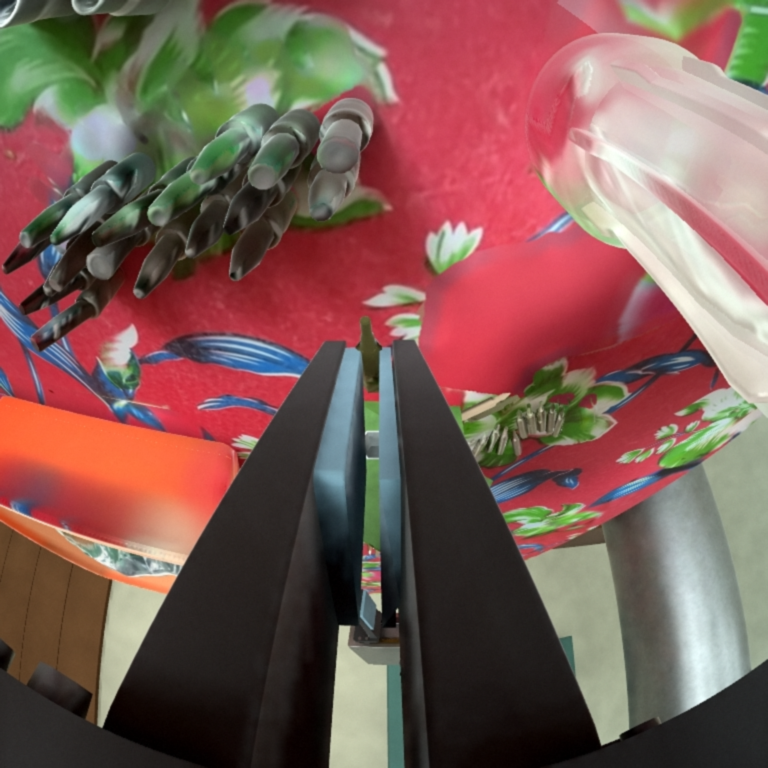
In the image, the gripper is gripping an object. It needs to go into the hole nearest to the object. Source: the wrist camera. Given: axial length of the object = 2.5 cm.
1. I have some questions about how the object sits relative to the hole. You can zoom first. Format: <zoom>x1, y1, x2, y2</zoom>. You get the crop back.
<zoom>300, 280, 490, 470</zoom>
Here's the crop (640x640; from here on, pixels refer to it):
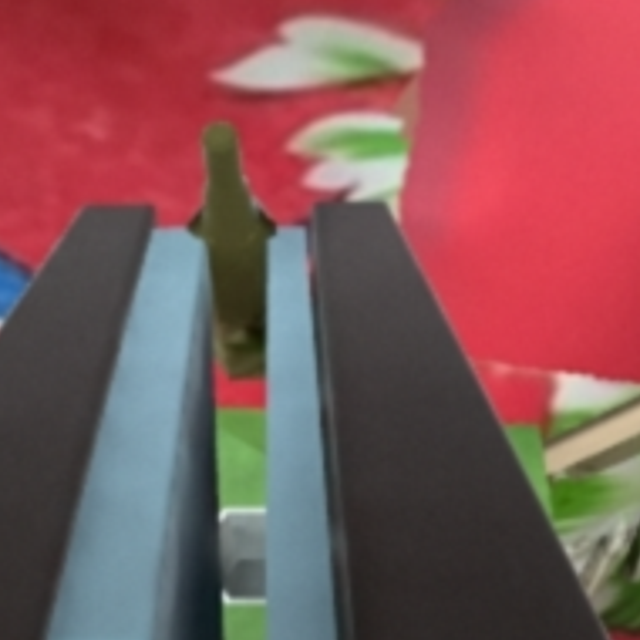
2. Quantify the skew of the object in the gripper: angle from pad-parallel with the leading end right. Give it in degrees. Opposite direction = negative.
2
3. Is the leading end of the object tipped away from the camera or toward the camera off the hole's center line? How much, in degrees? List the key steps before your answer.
If it were straight, the object would be seen about 26° from end-on
It's seen about 25° from end-on
Its tail end leans 26 - 25 = 1° toward the camera, so its leading end points away from the camera
So: 1° away
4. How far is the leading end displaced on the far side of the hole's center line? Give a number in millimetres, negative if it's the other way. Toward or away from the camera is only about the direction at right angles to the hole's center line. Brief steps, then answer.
Leading end at [248, 356], hole at [258, 555]
Gap along the axis ≈ 33.5 mm
Pushed straight in, it lands at [271, 517]
Its miss has a component of 35.6 px away from the camera
Scale that way ≈ 10.76 px/mm
Offset = 35.6 / 10.76 = 3.3 mm
So: 3.3
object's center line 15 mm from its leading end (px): [232, 239]
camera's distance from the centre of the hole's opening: 11.2 cm
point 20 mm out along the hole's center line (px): [243, 478]
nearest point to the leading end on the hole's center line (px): [230, 407]
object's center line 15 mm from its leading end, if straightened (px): [231, 237]
